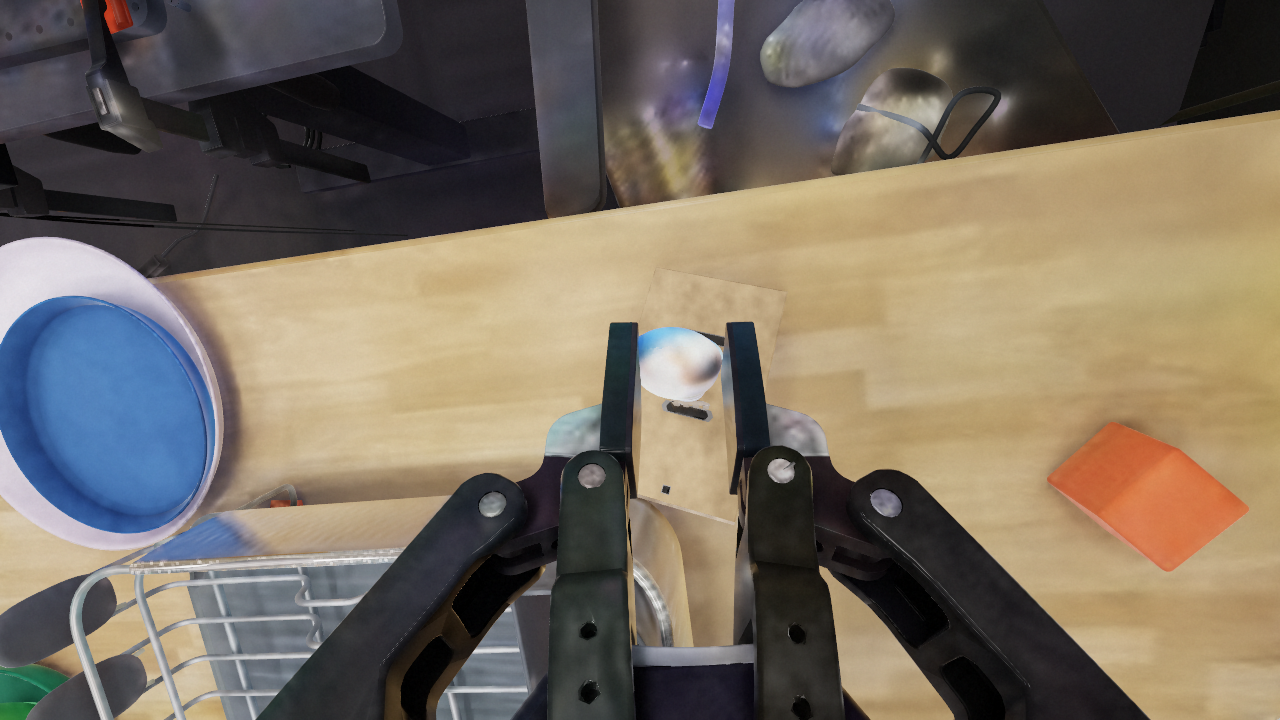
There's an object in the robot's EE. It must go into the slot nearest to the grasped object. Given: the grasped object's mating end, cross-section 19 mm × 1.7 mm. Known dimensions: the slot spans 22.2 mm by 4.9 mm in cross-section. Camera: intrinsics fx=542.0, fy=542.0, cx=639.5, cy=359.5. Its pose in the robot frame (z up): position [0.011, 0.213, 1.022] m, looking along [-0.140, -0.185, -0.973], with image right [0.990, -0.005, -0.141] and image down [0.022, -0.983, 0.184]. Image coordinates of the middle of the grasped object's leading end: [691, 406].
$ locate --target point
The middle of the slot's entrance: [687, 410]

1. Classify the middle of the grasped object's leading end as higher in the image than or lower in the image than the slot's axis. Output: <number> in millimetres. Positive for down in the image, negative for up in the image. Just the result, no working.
0
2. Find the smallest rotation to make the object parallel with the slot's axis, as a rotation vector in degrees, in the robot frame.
[-8, -2, 1]
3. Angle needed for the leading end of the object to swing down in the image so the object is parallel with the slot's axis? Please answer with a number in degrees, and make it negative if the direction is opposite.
8
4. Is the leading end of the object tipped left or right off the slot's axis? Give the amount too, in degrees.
2 degrees left
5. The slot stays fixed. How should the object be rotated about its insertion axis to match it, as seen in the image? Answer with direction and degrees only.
clockwise 8 degrees
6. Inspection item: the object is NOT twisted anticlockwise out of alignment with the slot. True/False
False
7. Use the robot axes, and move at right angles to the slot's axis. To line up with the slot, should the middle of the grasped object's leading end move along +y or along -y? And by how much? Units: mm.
0 mm
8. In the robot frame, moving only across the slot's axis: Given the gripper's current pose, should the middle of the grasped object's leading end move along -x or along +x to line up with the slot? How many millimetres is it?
3 mm -x
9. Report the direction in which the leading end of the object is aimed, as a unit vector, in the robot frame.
[-0.01, -0.36, -0.93]
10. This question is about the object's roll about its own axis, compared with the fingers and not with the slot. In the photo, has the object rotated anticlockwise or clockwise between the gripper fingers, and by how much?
It has rotated 8° clockwise between the fingers.
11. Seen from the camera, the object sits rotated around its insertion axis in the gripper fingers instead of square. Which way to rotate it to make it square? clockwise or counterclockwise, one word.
counterclockwise
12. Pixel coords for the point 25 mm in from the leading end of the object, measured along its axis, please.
[689, 400]
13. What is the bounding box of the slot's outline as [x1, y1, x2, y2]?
[666, 402, 708, 419]
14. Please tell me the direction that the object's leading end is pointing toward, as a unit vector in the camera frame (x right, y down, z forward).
[0.12, 0.18, 0.98]
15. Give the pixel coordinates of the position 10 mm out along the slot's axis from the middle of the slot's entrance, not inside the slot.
[685, 406]
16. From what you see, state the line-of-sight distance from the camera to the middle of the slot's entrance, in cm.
28.0 cm
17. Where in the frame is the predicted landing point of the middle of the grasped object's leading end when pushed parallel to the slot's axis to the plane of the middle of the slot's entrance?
[692, 410]
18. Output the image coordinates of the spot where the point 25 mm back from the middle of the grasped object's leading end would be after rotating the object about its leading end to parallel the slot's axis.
[687, 392]
